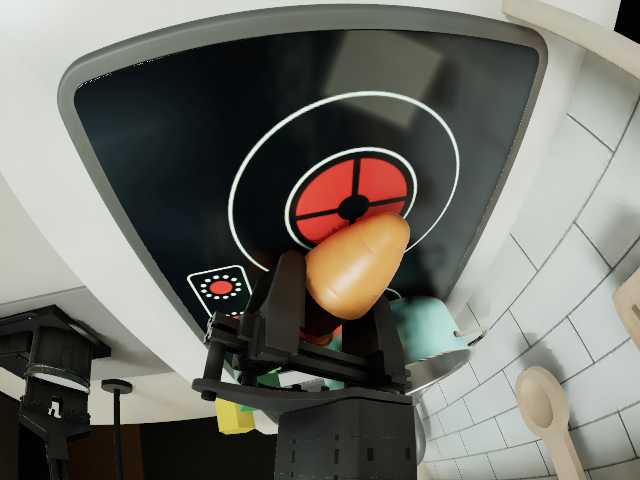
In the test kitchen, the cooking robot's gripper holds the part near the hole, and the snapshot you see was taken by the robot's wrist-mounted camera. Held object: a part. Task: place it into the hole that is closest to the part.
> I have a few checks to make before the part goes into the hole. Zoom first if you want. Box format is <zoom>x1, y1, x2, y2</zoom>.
<zoom>250, 160, 480, 390</zoom>
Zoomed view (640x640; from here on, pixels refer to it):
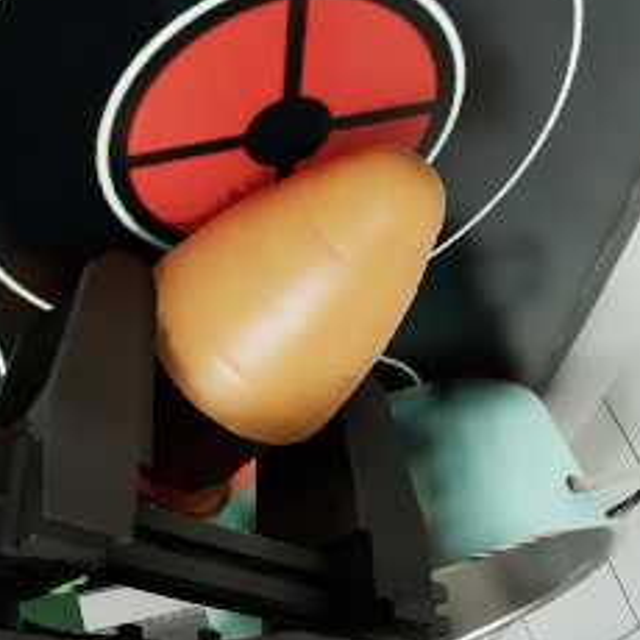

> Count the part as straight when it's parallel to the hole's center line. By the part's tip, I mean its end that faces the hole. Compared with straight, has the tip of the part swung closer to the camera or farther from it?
farther

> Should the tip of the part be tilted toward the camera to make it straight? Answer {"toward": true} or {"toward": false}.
{"toward": true}
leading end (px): (166, 414)
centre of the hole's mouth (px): (161, 432)
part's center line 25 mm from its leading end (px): (250, 336)
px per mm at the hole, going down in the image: 5.4
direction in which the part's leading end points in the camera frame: [-0.56, 0.63, 0.53]
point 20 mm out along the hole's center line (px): (235, 373)
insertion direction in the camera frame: [-0.66, 0.62, 0.42]
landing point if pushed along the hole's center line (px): (149, 427)
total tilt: 7.9 degrees
